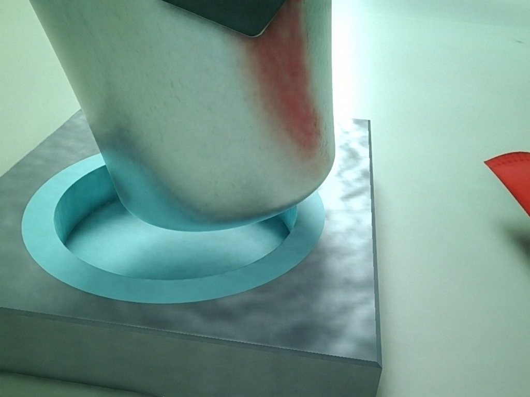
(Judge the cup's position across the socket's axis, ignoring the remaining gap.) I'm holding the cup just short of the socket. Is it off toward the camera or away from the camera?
It's off away from the camera.

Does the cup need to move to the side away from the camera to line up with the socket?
No

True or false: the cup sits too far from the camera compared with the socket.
True

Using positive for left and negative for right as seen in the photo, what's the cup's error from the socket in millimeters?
-14.0 mm

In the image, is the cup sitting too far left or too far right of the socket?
Right

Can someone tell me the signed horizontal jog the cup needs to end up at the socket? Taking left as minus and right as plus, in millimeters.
-14.0 mm

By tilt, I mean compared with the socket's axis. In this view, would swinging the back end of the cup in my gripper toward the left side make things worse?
Yes

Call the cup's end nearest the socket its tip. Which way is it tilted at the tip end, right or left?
right

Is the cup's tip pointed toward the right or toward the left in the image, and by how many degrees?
Toward the right, 12°
